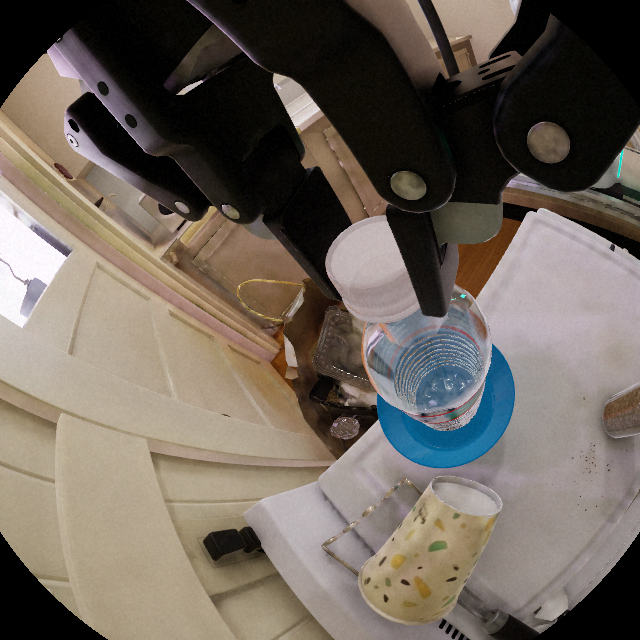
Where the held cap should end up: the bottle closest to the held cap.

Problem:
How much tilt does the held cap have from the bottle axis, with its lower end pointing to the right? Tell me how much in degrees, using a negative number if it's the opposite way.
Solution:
-3
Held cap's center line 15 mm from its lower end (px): (370, 246)
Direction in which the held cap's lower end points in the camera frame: [0.46, 0.50, 0.74]
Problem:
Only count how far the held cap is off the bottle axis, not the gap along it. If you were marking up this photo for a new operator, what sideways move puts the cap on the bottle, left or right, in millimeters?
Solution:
Right, 3 mm
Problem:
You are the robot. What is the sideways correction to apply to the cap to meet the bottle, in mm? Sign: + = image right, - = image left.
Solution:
+3 mm
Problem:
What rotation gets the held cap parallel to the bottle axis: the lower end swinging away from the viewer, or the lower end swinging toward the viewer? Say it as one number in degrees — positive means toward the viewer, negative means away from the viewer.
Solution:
-3
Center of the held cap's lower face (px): (386, 281)
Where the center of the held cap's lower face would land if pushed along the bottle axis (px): (393, 293)
